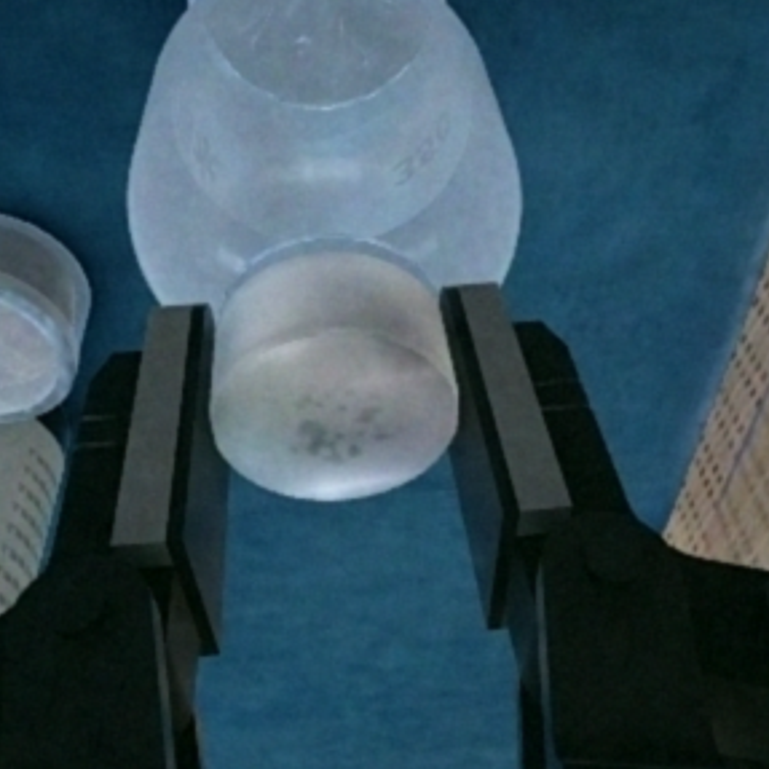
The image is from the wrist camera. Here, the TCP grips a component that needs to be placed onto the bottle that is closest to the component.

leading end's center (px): (330, 343)
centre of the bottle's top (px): (332, 332)
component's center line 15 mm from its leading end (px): (336, 428)
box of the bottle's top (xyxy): [217, 236, 445, 410]
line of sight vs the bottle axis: 41 degrees
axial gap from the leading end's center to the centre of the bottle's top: 4.6 mm
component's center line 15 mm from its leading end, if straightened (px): (334, 427)
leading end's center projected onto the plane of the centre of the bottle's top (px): (330, 321)
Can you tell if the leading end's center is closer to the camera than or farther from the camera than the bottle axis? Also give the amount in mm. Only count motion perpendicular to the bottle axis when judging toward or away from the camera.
closer, 2.0 mm
